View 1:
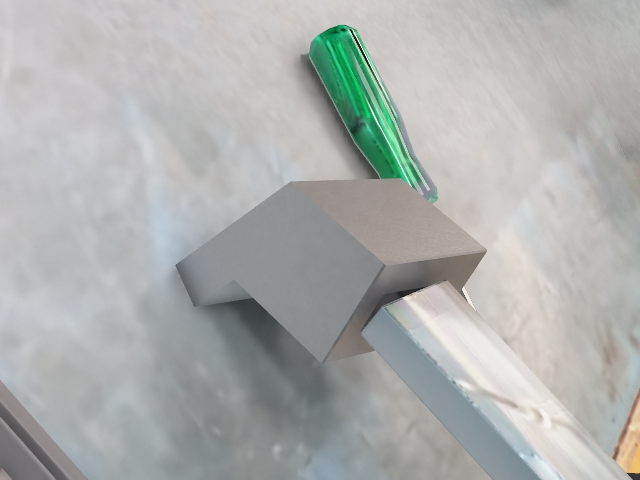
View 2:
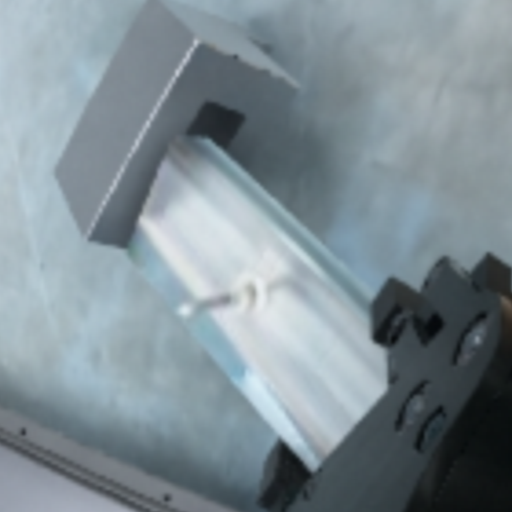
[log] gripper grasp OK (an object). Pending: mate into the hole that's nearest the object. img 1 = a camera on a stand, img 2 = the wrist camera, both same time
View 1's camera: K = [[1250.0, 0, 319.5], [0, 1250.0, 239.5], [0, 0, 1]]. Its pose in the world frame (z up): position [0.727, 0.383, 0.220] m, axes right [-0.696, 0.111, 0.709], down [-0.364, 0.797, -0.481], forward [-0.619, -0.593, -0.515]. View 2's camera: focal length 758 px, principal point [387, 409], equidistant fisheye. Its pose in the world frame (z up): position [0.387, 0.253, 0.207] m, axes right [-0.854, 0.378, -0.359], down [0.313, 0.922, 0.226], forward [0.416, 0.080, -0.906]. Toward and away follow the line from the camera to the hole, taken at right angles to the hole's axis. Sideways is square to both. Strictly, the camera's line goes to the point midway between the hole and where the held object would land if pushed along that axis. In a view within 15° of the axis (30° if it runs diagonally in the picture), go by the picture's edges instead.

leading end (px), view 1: [402, 303]
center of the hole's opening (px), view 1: [405, 306]
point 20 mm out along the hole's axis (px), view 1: [457, 352]
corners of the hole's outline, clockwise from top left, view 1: [383, 294], [449, 282], [425, 318], [359, 332]
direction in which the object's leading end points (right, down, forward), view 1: [-0.63, -0.70, 0.32]
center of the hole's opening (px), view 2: [190, 168]
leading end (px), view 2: [165, 195]
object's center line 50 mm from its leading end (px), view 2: [274, 312]
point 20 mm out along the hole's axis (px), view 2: [220, 209]
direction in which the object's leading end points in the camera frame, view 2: [-0.64, -0.66, 0.39]
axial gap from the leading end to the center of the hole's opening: 2.1 mm
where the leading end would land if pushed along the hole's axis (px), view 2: [162, 191]
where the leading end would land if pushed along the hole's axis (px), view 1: [397, 298]
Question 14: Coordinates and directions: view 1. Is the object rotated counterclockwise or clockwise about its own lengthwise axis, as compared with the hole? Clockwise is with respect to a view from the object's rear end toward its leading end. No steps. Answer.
counterclockwise
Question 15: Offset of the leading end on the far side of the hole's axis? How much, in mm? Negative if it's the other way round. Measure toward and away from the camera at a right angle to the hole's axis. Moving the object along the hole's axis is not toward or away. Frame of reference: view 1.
-9.2
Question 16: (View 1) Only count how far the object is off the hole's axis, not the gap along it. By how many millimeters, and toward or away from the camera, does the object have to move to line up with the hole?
9.2 mm away from the camera.
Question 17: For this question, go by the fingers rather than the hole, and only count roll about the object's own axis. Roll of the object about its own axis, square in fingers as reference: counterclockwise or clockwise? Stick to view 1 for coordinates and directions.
counterclockwise
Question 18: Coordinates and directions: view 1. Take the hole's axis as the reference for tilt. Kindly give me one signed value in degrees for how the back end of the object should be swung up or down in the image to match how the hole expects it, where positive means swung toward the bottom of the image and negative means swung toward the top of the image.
-6°
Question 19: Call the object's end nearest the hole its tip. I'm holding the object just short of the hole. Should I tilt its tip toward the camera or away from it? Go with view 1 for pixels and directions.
Away from the camera.
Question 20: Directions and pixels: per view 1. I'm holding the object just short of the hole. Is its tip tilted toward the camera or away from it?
Toward the camera.
